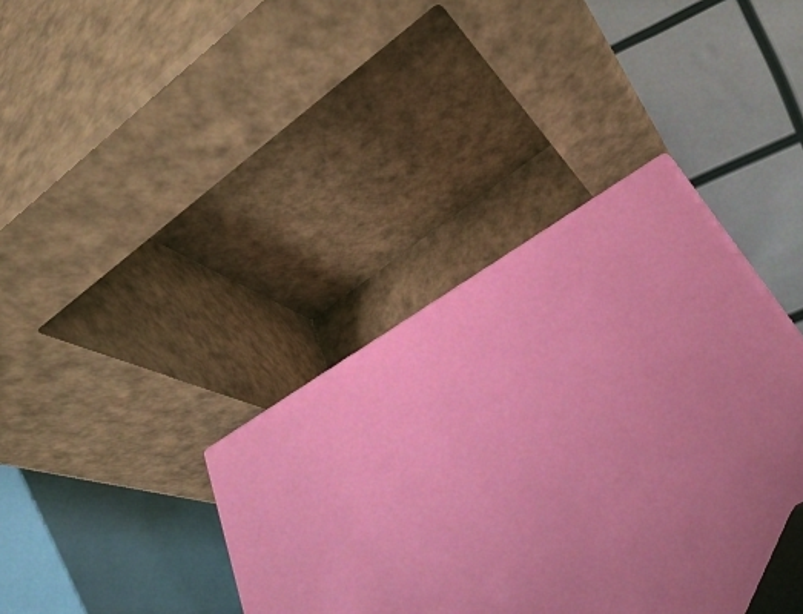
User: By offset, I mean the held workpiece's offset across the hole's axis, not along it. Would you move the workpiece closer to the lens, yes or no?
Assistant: Yes

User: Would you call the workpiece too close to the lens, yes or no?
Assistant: No

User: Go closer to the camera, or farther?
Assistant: Closer.

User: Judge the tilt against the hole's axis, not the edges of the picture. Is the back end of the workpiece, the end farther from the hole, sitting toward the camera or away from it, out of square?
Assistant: Away from it

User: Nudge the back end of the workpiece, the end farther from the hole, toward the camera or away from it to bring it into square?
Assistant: Toward the camera

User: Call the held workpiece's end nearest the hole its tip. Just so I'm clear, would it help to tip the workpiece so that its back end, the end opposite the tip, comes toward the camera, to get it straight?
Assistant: Yes

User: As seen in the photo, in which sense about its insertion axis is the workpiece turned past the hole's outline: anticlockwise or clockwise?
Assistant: clockwise

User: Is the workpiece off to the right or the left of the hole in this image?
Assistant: The right
